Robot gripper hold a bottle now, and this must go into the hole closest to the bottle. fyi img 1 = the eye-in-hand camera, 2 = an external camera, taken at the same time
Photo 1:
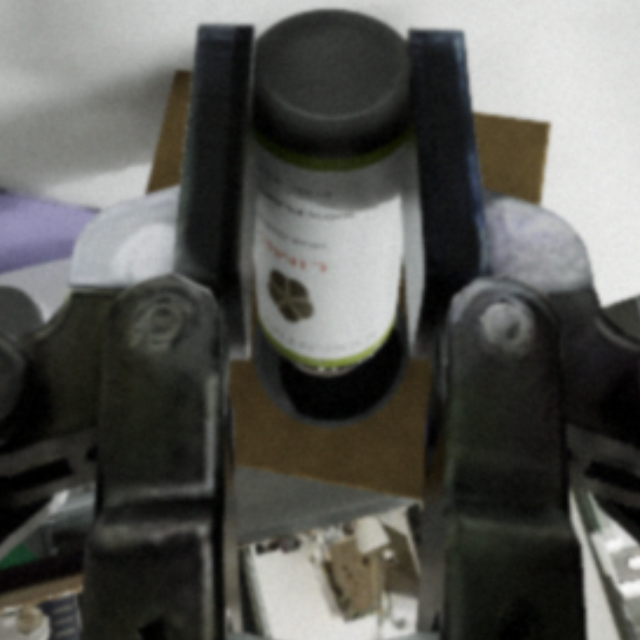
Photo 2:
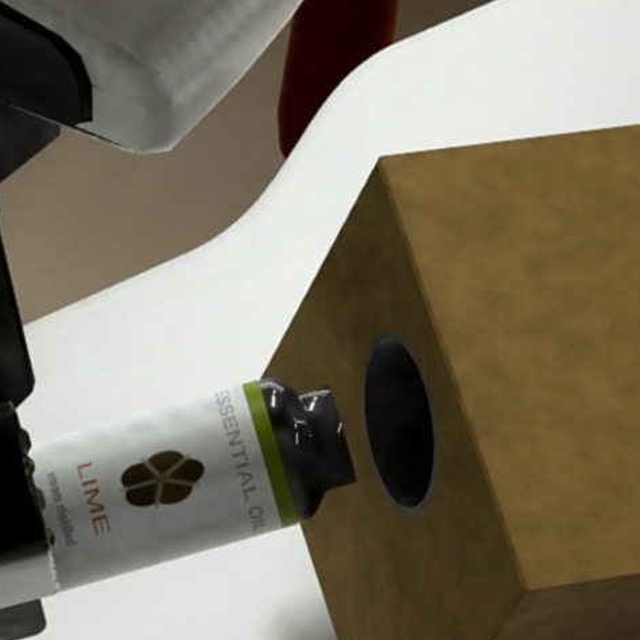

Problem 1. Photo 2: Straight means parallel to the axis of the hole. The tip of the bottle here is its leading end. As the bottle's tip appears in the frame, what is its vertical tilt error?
Tip tilted up
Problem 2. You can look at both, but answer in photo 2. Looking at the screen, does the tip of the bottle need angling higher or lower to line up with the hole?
Lower
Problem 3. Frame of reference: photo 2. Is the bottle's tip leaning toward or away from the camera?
It's leaning toward the camera.
